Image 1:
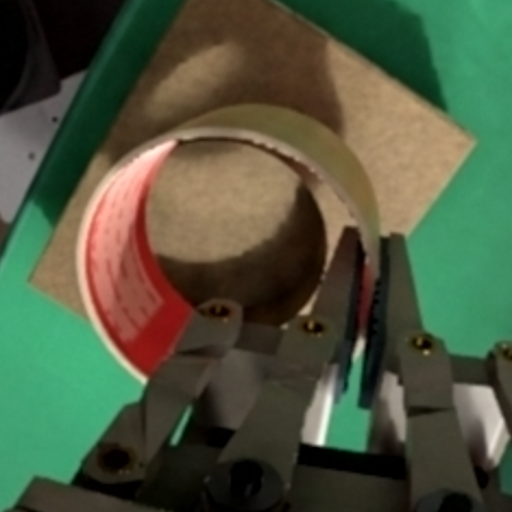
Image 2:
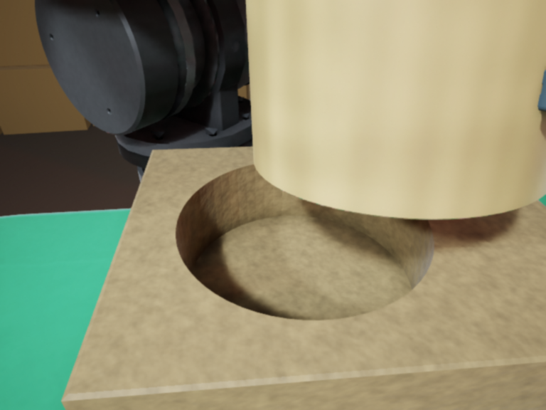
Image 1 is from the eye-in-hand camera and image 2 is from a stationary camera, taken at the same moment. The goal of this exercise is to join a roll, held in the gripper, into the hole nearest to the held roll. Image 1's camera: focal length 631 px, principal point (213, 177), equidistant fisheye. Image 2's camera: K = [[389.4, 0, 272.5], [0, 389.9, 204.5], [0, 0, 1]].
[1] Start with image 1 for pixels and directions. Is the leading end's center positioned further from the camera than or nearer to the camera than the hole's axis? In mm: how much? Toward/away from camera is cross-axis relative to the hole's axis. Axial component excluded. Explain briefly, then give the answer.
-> Image 1: leading end at (255, 227), hole at (216, 248)
Image 2: leading end at (389, 156), hole at (302, 218)
Let g be the gap along the axis, d the offset away from image 1's camera, and s the offset to the right in image 1
s ≈ 12.0 mm
In image 1 it looks -10.2 mm out along the axis: 0.41 g + 0.91 d - 0.06 s = -10.2
In image 2 it looks 20.2 mm out along the axis: 0.8 g - 0.31 d - 0.51 s = 20.2
Solving: g = 24.6 mm, d = -21.5 mm
=> nearer, 21.5 mm
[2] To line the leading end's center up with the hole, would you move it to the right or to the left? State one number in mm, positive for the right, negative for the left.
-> -12.0
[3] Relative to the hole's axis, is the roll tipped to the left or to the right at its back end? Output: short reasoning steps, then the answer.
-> Leading end at (255, 227)
30 mm back along its center line: (235, 258)
If it were straight, that would be at (250, 266)
The difference has a component of 16.1 px to the left
At about 3.54 px/mm, that's 16.1 / 3.54 = 4.5 mm
Its back end leans asin(4.5 / 30) = 9° that way, so its leading end points to the right
=> left
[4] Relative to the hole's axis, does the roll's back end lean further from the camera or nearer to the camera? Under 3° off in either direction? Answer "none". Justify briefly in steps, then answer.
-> Leading end at (255, 227)
30 mm back along its center line: (235, 258)
If it were straight, that would be at (250, 266)
The difference has a component of 3.8 px nearer to the camera
At about 3.19 px/mm, that's 3.8 / 3.19 = 1.2 mm
Its back end leans asin(1.2 / 30) = 2° that way, so its leading end points further from the camera
=> none
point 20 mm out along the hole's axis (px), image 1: (209, 271)
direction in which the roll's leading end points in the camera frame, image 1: [0.25, -0.22, 0.94]
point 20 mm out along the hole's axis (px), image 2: (306, 166)
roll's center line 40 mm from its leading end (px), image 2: (406, 5)
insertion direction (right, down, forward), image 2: [-0.01, 0.82, 0.57]
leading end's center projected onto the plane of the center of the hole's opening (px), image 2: (376, 221)
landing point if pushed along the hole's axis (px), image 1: (259, 202)
